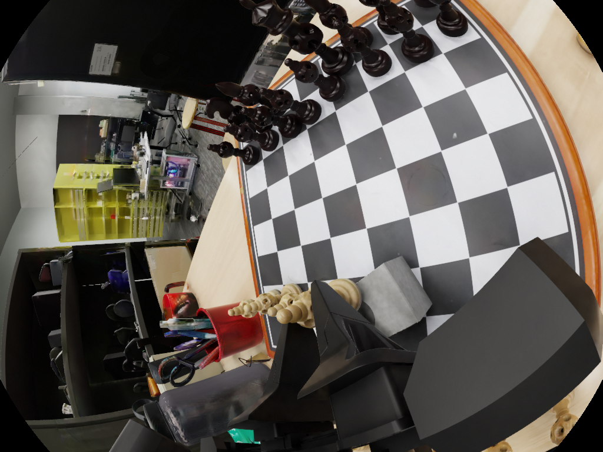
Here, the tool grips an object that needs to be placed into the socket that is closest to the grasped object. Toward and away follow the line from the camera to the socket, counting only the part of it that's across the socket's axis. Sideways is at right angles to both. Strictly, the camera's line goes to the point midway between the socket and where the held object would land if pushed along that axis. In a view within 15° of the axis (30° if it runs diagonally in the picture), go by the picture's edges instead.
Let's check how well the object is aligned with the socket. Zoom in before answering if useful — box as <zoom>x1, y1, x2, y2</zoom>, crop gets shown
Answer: <zoom>230, 210, 420, 400</zoom>
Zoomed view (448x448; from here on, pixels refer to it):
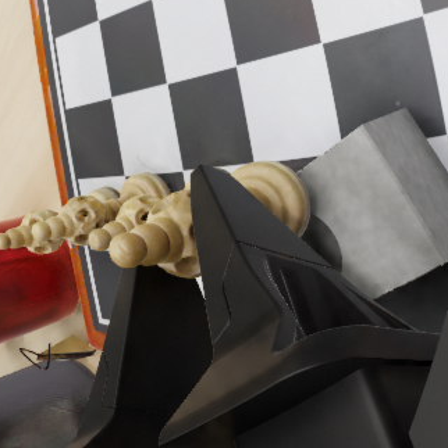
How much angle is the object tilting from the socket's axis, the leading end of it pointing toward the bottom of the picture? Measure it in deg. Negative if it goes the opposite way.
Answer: 1
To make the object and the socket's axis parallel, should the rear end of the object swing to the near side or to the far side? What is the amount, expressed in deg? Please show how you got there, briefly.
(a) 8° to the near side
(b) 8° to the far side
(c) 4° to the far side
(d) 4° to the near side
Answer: Leading end at (270,204)
50 mm back along its center line: (169,241)
If it were straight, that would be at (152,255)
The difference has a component of 19.2 px to the near side
At about 2.8 px/mm, that's 19.2 / 2.8 = 6.9 mm
Its rear end leans asin(6.9 / 50) = 8° that way, so its leading end points to the far side
Answer: b
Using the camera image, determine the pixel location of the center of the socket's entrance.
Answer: (297,256)
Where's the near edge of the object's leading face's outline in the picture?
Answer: (306,183)
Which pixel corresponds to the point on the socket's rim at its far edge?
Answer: (263,272)
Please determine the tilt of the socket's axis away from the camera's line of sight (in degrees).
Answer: 37°
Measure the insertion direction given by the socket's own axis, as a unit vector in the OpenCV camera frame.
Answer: [0.69, -0.02, 0.72]
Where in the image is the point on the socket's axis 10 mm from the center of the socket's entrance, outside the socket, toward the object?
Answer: (280,267)
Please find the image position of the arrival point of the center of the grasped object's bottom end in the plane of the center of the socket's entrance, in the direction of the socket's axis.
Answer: (277,201)
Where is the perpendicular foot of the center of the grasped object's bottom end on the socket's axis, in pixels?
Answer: (291,260)
